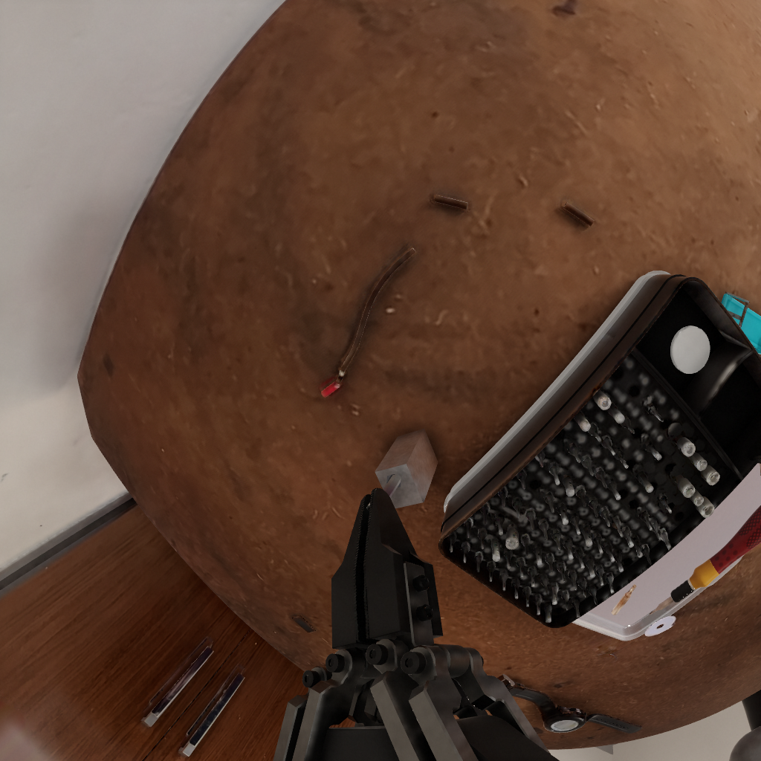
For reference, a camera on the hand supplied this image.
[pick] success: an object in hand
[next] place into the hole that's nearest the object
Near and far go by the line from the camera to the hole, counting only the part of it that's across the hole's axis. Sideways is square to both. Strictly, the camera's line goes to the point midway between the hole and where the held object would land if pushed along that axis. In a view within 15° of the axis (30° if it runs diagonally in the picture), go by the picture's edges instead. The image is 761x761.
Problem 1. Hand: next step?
Swing the object's rear end 3° to the right, pivoting on its leading end. Move the object 4 mm away from the viewer. Then guide it straight in.
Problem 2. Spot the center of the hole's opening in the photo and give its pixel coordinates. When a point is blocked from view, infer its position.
(393, 481)
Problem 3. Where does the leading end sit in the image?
(396, 478)
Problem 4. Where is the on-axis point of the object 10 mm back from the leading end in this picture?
(389, 489)
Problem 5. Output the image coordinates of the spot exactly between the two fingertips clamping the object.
(375, 487)
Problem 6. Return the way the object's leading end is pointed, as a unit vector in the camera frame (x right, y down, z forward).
[0.34, -0.23, 0.91]
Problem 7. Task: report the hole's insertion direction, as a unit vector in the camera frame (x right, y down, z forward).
[0.29, -0.25, 0.92]
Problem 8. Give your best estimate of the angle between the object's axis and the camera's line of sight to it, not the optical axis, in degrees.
33°
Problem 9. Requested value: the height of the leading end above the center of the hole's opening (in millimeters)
3 mm
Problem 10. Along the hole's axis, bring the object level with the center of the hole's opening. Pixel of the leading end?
(398, 475)
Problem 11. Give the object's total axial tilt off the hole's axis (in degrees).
3°
